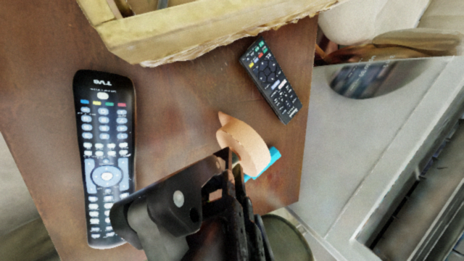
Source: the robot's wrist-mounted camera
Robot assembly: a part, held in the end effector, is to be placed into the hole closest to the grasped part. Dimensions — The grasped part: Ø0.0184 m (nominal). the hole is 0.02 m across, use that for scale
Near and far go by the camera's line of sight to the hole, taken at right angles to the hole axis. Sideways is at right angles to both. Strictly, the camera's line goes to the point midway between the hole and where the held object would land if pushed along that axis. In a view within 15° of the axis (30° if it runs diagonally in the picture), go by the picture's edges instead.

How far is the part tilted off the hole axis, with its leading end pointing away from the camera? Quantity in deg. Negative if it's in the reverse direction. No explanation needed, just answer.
4.2
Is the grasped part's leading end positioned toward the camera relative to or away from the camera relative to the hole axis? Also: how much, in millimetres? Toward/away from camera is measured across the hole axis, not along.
Can't tell exactly from this view: probably between 6.0 mm toward and 10.0 mm away. I'd look again from closer, or from another side.
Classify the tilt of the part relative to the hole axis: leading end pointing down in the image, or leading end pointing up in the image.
up
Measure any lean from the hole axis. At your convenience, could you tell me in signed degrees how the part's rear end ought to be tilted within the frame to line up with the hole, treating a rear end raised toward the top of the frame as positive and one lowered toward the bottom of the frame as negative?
+6.2°
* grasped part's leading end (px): (232, 155)
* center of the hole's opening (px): (234, 154)
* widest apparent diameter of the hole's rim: 18 px
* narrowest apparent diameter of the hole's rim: 5 px
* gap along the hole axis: 3.3 mm
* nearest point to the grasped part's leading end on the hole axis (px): (232, 156)
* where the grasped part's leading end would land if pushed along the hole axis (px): (235, 153)
